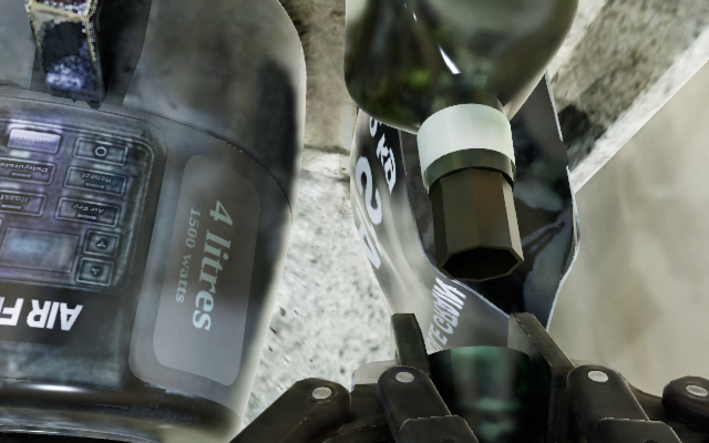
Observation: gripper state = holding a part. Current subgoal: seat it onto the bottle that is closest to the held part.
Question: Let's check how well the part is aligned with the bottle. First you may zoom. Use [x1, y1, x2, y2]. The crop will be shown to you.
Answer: [310, 163, 590, 443]
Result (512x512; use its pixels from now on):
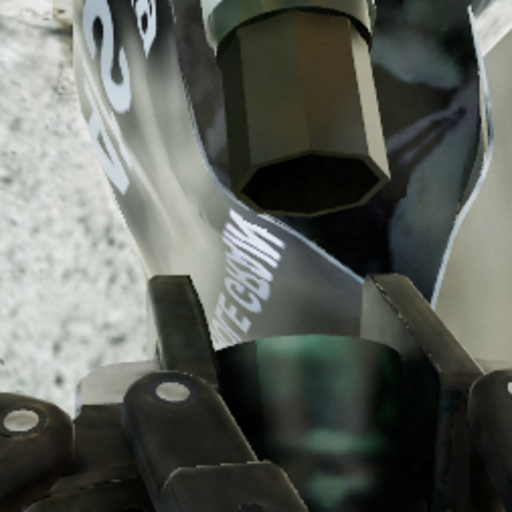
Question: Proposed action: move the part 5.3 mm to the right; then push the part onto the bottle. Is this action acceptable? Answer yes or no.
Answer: Yes. It's already straight, so go ahead.
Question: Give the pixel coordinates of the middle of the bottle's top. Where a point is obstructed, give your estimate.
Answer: (309, 185)
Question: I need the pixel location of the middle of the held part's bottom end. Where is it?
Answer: (295, 366)
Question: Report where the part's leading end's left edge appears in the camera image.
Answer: (194, 373)
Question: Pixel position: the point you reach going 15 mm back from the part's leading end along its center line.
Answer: (307, 470)
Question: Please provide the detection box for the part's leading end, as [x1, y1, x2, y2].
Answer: [193, 334, 401, 393]
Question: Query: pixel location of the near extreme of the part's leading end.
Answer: (290, 335)
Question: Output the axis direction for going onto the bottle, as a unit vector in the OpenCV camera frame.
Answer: [0.01, -0.86, 0.51]
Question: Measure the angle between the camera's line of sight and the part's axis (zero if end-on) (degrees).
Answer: 74.0°
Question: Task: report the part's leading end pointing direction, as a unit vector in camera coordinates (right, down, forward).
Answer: [0.00, -0.86, 0.52]
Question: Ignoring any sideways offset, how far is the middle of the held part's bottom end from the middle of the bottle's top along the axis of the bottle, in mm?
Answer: 29.2 mm
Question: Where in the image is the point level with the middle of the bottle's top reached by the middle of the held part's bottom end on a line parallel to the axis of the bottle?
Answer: (277, 191)
